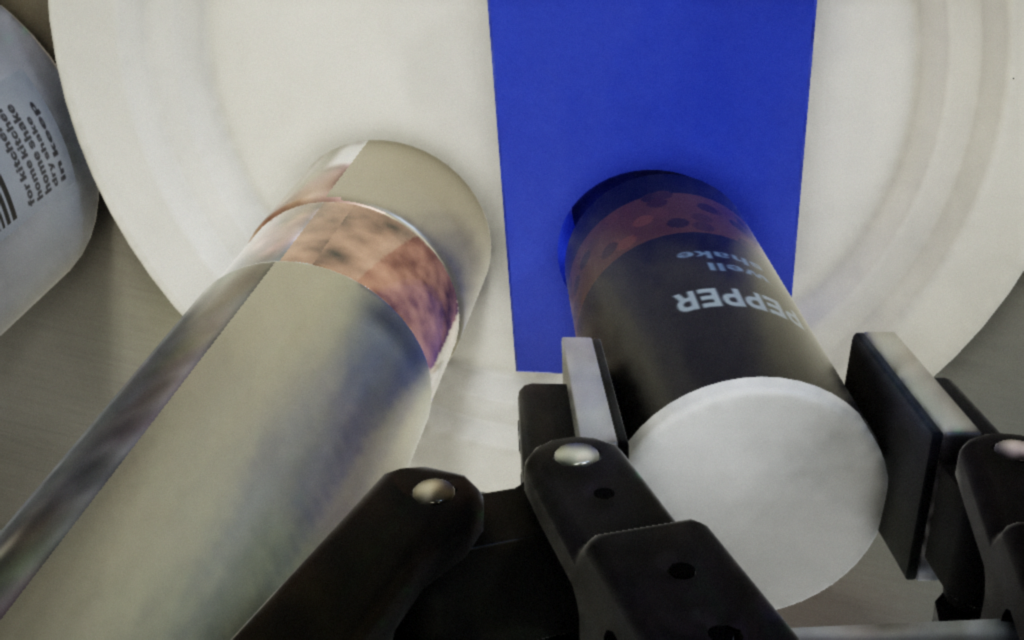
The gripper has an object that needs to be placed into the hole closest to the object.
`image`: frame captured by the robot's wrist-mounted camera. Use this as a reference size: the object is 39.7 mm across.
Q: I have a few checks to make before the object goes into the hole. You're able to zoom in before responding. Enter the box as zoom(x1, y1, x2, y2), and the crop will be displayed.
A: zoom(320, 0, 930, 610)
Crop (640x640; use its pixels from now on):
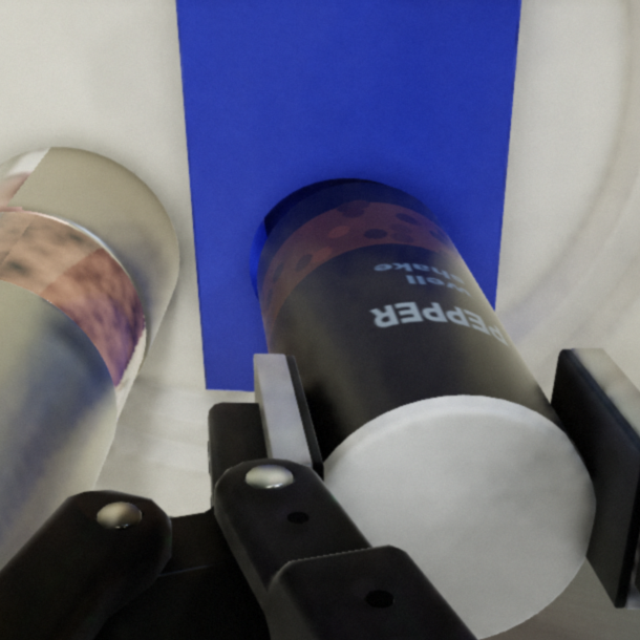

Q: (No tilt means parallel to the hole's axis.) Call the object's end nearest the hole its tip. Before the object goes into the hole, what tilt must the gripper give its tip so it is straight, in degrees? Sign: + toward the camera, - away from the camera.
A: +6.7°

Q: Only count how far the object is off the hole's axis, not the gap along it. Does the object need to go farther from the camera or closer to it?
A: Farther from the camera, by 3 mm.

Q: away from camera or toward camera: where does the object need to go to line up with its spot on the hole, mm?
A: away from camera, 3 mm

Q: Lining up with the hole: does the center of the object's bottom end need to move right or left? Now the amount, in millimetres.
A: 1 mm left
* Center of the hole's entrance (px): (348, 270)
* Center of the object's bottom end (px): (354, 274)
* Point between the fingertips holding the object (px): (417, 406)
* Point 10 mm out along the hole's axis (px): (345, 294)
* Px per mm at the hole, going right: 4.8
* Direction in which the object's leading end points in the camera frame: [-0.03, -0.45, 0.89]
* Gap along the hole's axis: 7 mm
